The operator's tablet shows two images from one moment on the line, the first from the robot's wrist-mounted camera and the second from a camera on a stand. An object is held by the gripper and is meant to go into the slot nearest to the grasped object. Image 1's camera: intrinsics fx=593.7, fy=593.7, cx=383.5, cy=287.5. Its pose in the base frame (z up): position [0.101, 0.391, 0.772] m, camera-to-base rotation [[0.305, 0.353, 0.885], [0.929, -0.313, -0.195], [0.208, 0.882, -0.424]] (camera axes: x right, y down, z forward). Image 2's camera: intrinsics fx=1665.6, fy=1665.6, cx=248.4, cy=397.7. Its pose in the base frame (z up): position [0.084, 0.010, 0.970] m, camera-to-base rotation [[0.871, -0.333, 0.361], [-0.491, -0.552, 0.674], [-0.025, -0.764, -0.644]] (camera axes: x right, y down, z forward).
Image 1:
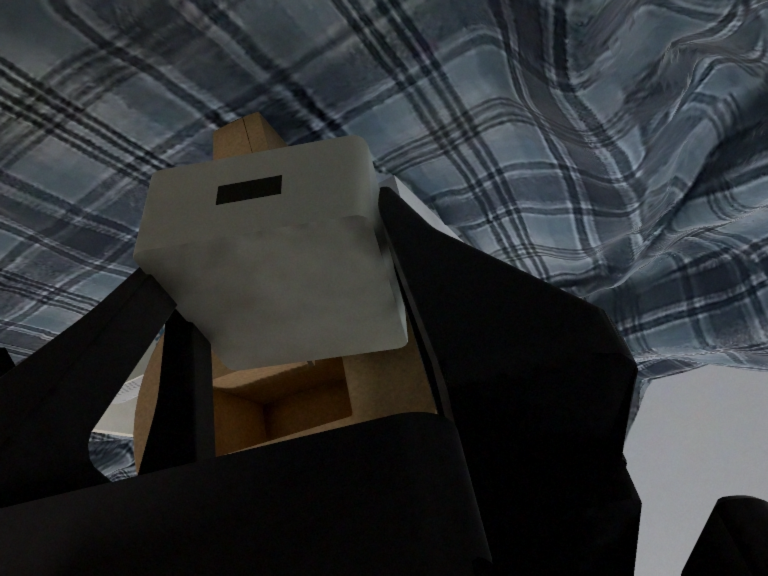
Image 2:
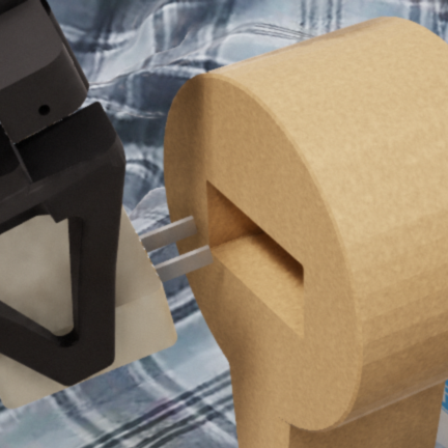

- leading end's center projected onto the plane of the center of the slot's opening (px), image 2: (210, 235)
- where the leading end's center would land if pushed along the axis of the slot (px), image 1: (338, 356)
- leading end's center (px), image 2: (202, 238)

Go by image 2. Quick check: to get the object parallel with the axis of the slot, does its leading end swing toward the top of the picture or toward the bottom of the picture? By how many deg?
down, 1.1°

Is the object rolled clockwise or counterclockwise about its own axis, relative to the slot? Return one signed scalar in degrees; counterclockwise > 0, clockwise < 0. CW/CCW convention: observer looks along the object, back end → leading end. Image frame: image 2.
-5.7

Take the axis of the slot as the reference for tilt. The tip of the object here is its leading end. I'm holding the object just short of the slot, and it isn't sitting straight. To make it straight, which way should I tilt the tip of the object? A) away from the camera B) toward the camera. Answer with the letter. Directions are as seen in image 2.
A

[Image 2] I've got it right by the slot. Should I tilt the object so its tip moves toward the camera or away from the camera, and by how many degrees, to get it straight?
Tip away from the camera, 16.1°
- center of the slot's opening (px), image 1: (271, 399)

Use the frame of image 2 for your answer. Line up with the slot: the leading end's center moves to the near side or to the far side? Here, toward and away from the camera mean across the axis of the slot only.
near side

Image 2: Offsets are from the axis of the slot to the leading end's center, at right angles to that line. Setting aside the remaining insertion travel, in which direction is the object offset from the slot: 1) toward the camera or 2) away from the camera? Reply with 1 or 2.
2
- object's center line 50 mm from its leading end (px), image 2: (28, 307)
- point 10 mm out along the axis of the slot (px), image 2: (220, 270)
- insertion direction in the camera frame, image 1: [0.34, 0.34, 0.88]
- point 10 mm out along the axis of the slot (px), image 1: (252, 392)
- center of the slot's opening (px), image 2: (254, 258)

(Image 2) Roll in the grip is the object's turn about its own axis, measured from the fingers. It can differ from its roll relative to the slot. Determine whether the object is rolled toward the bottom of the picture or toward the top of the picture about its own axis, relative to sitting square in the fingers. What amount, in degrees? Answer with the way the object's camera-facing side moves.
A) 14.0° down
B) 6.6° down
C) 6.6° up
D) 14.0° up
B
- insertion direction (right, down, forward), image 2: [0.85, -0.35, 0.39]
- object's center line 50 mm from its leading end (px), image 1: (275, 241)
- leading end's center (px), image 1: (334, 354)

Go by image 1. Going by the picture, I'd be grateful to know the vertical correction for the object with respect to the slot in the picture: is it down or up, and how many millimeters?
Down, 18.6 mm

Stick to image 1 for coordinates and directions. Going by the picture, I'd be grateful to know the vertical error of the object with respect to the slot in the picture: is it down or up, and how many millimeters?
Up, 18.6 mm
